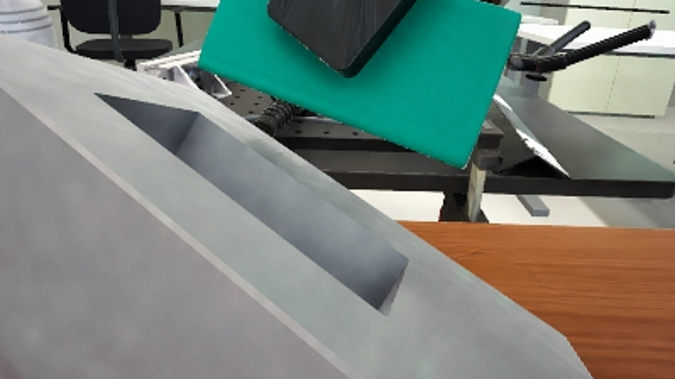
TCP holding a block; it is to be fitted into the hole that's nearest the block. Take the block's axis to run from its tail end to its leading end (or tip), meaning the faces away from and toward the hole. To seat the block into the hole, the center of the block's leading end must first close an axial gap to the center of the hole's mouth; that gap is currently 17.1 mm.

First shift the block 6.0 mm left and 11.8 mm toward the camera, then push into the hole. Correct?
Not yet. Swing the block's tail end 10° right and 3° toward the camera, pivoting on its leading end. Then make that move, and push it straight in.
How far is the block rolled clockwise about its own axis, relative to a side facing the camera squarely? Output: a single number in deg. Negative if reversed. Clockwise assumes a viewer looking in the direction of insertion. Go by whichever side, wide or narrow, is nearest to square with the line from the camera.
19
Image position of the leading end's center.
(334, 119)
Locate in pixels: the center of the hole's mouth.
(263, 182)
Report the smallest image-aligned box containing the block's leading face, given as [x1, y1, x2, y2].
[190, 65, 465, 170]
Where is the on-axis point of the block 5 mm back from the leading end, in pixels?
(342, 98)
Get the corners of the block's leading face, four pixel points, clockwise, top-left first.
(190, 65), (257, 89), (464, 168), (465, 170)
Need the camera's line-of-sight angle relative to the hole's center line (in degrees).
74°
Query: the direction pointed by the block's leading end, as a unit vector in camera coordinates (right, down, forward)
[-0.35, 0.93, -0.01]
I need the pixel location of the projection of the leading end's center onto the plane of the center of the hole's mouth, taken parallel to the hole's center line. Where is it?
(296, 184)
